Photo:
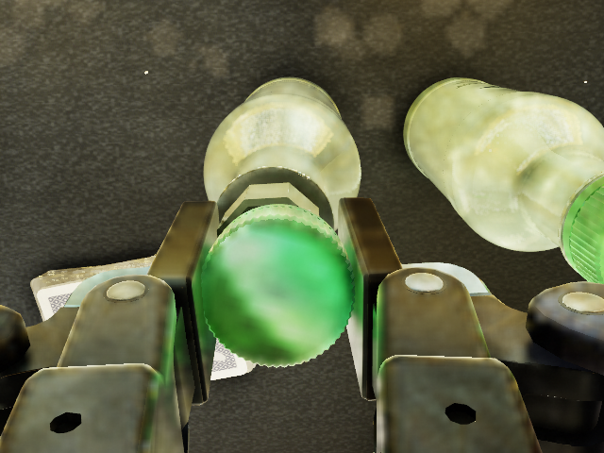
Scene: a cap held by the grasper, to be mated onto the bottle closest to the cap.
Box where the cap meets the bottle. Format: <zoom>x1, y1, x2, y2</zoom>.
<zoom>140, 170, 380, 410</zoom>
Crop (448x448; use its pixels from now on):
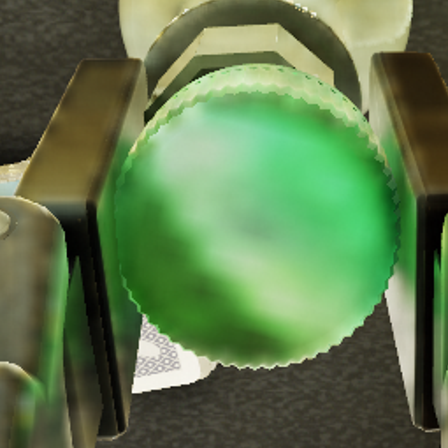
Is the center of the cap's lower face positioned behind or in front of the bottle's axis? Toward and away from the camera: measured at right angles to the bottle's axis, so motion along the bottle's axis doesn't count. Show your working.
Leading end at (259, 192), bottle at (242, 145)
Gap along the axis ≈ 3.5 mm
Pushed straight on, it lands at (260, 179)
Its miss has a component of 31.0 px away from the viewer
Scale that way ≈ 9.07 px/mm
Offset = 31.0 / 9.07 = 3.4 mm
=> Behind
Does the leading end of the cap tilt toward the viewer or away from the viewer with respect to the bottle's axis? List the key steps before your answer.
If it were straight, the cap would be seen about 22° from end-on
It's seen about 13° from end-on
Its rear end leans 22 - 13 = 9° toward the viewer, so its leading end points away from the viewer
=> Away
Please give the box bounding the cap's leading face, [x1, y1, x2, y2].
[130, 63, 387, 315]
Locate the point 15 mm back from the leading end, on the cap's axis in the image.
(256, 230)
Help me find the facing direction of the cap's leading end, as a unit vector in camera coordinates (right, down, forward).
[-0.02, -0.15, 0.99]
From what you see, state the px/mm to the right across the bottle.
9.7
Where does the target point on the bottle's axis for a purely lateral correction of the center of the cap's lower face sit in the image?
(240, 157)
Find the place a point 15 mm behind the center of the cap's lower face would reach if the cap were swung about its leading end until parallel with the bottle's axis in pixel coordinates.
(252, 255)
